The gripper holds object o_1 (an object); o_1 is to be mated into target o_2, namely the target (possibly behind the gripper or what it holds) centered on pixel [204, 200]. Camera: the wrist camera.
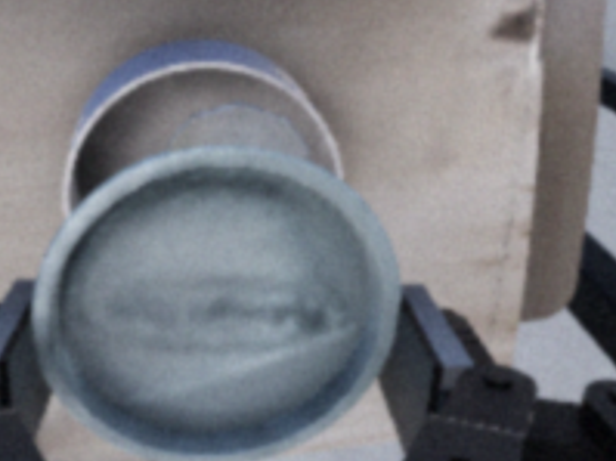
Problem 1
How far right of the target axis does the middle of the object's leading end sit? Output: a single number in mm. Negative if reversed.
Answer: -1.6
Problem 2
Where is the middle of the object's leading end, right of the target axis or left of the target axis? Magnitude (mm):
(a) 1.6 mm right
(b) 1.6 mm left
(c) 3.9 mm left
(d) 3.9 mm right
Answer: b
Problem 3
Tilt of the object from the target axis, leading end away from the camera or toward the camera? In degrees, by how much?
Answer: away, 1°
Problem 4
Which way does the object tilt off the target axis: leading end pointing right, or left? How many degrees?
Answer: left, 1°
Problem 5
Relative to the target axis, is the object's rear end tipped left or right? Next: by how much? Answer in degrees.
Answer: right, 1°
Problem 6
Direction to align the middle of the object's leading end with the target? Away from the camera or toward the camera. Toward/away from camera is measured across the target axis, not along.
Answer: toward
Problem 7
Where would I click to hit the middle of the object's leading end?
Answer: (215, 303)
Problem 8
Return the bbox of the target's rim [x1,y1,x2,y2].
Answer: [70, 69, 337, 314]
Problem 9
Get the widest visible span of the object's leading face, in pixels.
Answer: 305 px
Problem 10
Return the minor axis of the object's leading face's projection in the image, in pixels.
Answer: 265 px
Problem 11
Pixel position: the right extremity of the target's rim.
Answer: (338, 176)
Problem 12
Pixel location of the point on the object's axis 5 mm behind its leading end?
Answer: (218, 317)
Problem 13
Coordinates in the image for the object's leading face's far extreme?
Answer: (237, 421)
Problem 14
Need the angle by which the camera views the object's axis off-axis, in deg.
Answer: 30°
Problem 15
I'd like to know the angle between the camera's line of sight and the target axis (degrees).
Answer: 24°
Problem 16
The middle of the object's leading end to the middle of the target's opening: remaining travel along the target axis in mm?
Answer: 34.3 mm
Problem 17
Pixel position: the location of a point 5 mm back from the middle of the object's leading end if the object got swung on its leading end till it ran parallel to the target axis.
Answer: (218, 317)
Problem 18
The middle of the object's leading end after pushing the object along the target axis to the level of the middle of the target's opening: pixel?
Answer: (201, 224)
